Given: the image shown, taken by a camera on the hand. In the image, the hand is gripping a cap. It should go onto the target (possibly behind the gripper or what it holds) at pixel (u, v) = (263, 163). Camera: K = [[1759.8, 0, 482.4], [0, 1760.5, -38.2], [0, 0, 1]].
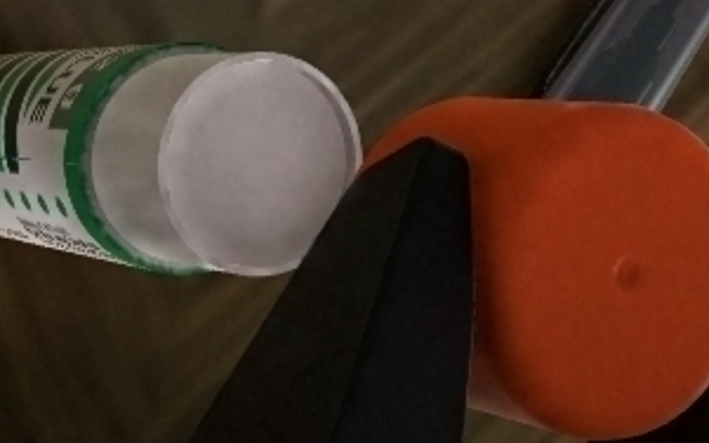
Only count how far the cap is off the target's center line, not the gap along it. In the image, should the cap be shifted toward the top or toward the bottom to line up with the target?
Toward the top
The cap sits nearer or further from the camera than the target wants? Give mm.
Further, 4.2 mm.
